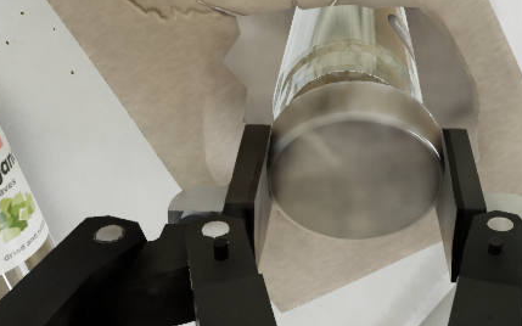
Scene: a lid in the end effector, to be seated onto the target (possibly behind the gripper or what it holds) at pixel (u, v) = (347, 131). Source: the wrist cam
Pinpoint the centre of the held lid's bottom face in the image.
(355, 148)

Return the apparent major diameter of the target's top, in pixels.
143 px

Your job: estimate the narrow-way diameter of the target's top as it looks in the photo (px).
127 px

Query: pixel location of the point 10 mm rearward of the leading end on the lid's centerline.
(355, 175)

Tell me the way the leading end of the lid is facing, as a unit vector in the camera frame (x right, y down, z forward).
[-0.01, -0.65, 0.76]

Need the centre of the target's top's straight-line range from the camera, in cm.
19.6 cm

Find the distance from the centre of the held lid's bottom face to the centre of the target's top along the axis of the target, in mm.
10.2 mm

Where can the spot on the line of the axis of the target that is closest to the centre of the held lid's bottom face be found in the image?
(347, 149)

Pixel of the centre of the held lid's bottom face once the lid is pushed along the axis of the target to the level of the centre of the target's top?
(355, 130)

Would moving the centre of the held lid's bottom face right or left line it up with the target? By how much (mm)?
Left, 2.2 mm

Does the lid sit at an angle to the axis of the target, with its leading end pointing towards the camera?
Yes

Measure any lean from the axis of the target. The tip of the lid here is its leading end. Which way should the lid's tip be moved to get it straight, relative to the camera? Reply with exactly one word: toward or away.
away

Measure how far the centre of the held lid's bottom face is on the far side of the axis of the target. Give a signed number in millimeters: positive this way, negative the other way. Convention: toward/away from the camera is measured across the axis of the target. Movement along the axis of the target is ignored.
-0.4
